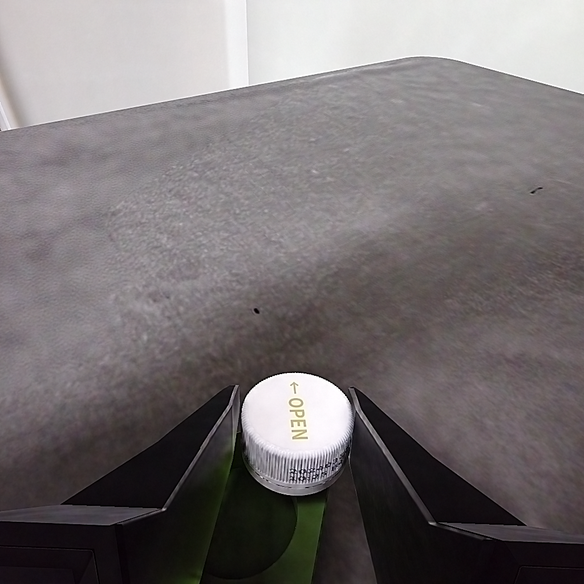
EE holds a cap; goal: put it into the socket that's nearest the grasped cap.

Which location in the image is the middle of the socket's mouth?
(238, 509)

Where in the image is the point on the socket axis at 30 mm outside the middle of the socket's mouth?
(229, 455)

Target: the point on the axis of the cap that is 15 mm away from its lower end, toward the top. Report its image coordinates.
(298, 409)

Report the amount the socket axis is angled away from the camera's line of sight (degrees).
21°

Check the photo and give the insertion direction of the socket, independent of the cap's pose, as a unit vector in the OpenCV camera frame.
[-0.02, 0.74, 0.67]

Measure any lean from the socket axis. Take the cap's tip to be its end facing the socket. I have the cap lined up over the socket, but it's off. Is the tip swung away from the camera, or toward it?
Toward the camera.

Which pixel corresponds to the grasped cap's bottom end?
(294, 446)

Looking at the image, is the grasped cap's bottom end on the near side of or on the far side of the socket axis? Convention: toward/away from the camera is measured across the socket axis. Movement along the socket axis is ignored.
Far side

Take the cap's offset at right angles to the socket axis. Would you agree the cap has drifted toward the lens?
No

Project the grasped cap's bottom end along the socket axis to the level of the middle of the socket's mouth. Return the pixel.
(294, 456)

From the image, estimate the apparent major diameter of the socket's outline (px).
129 px

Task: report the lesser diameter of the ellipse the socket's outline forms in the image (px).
116 px

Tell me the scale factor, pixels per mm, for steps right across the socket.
3.8

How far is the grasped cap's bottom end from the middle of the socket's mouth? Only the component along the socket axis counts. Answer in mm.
5.7 mm
